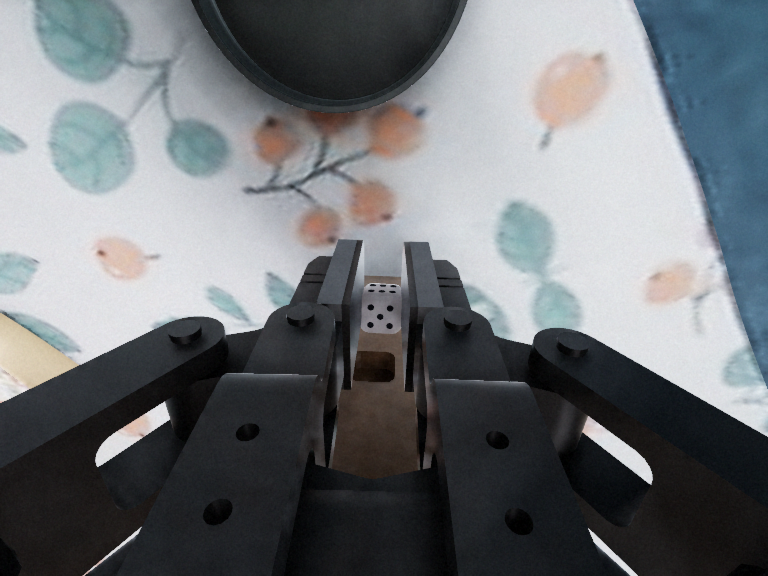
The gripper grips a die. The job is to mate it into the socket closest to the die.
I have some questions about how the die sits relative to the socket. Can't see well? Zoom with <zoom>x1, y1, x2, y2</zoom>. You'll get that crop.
<zoom>320, 280, 460, 420</zoom>
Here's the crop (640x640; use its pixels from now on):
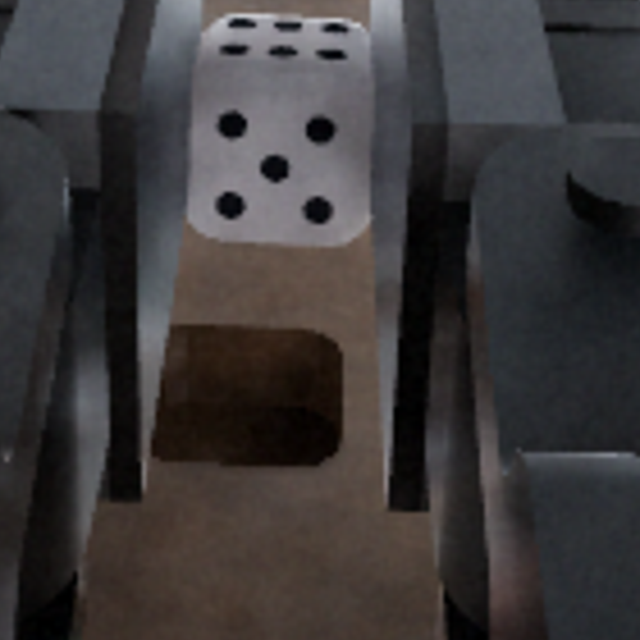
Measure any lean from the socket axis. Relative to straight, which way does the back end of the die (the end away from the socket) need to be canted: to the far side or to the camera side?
Camera side
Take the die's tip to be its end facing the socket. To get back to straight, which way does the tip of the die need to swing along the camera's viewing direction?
Away from the camera
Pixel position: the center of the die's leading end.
(280, 214)
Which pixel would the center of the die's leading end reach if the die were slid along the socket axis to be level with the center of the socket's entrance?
(275, 391)
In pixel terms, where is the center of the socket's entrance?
(238, 392)
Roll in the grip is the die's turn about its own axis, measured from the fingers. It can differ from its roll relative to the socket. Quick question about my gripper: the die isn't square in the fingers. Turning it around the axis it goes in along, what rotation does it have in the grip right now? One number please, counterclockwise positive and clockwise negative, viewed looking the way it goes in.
-4°
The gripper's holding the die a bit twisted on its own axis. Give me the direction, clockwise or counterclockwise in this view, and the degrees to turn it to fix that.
Counterclockwise, 4°
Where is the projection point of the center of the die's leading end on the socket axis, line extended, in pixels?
(241, 215)
